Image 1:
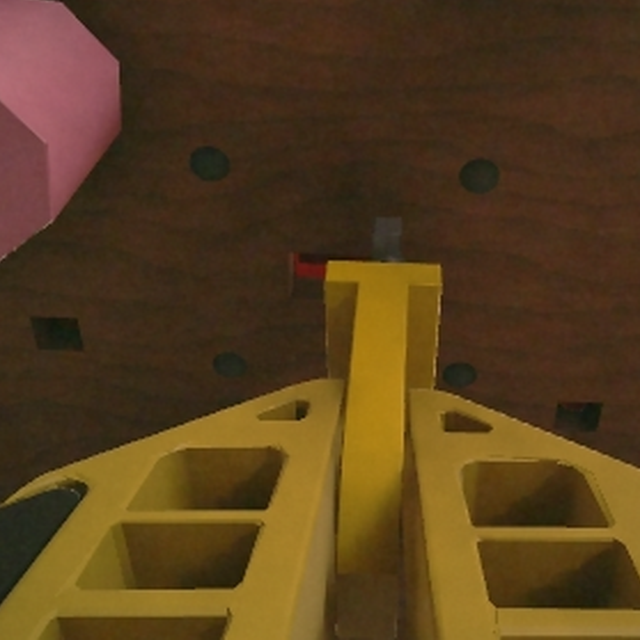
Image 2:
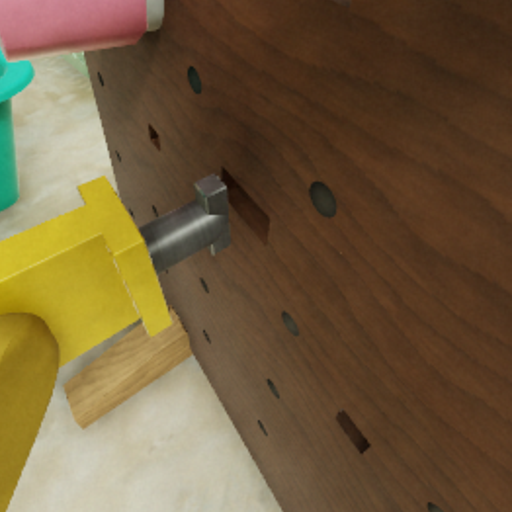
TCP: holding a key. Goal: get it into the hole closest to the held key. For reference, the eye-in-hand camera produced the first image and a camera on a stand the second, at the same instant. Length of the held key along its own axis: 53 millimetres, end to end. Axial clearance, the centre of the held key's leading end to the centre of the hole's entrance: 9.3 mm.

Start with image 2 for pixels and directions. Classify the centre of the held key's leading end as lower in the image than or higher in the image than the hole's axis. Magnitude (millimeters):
0.7 mm higher
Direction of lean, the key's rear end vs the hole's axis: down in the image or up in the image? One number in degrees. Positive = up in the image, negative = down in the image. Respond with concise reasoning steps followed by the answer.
Leading end at (223, 210)
20 mm back along its center line: (107, 272)
If it were straight, that would be at (105, 266)
The difference has a component of 5.9 px down in the image
At about 6.8 px/mm, that's 5.9 / 6.8 = 0.9 mm
Its rear end leans asin(0.9 / 20) = 3° that way, so its leading end points up in the image
Answer: -3
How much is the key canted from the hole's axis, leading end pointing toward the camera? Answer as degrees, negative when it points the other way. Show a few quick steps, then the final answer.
If it were straight, the key would be seen about 70° from end-on
It's seen about 73° from end-on
Its rear end leans 73 - 70 = 3° away from the camera, so its leading end points toward the camera
Answer: 3
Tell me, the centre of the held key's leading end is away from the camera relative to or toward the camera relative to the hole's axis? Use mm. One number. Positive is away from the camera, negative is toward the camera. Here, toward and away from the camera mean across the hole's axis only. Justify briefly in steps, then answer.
Image 2: leading end at (223, 210), hole at (244, 205)
Image 1: leading end at (387, 260), hole at (345, 277)
Let g be the gap along the axis, d the offset away from image 2's camera, and s the offset downward in image 2
s ≈ -0.7 mm
In image 2 it looks 3.6 mm out along the axis: 0.92 g + 0.4 d = 3.6
In image 1 it looks 5.7 mm across the axis (right is positive): -0.5 d + 0.87 s = 5.7
Solving: g = 9.4 mm, d = -12.6 mm
Answer: -12.6
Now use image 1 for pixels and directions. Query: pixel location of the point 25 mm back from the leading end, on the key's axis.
(379, 389)
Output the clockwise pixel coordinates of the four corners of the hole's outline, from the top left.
(287, 252), (402, 258), (400, 301), (289, 297)
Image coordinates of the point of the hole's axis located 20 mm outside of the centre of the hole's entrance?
(333, 361)
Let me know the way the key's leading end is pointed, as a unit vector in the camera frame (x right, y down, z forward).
[0.01, -0.60, 0.80]
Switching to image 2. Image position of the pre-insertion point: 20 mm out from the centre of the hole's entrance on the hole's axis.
(154, 247)
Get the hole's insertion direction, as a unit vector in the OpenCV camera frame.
[0.78, -0.34, 0.52]
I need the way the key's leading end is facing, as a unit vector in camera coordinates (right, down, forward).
[0.79, -0.39, 0.48]
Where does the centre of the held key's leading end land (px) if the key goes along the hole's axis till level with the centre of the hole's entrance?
(266, 190)
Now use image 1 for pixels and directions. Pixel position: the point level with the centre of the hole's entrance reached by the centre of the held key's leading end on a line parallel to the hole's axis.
(389, 225)
